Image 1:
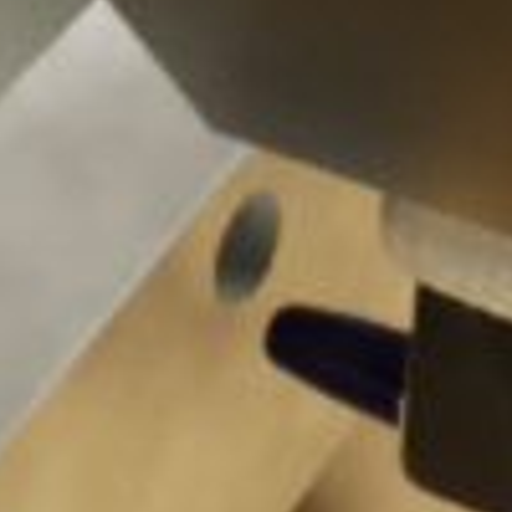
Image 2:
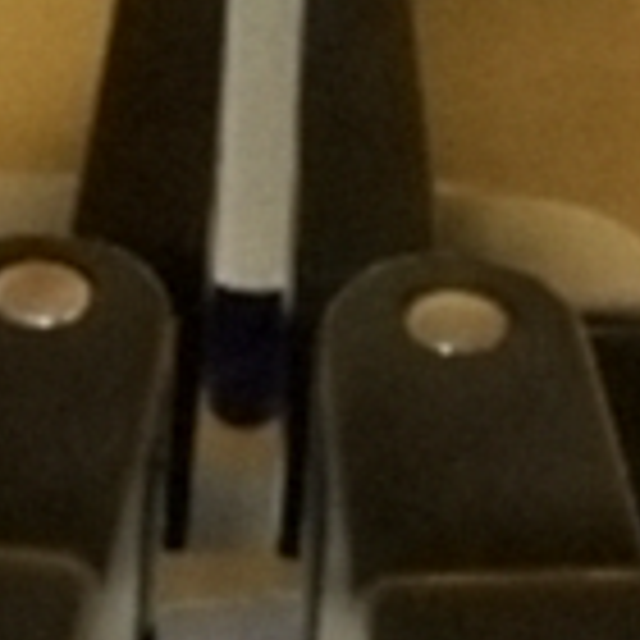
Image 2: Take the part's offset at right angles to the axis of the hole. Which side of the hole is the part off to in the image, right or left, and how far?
Right, 1.8 mm
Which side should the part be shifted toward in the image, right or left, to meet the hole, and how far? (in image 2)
Left, 1.8 mm
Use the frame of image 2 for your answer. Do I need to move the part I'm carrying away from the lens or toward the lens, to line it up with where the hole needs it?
I need to move it toward the lens.
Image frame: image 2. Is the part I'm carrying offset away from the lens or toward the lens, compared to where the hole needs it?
It's offset away from the lens.
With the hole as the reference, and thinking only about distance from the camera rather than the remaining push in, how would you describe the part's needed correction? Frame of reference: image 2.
Closer to the camera
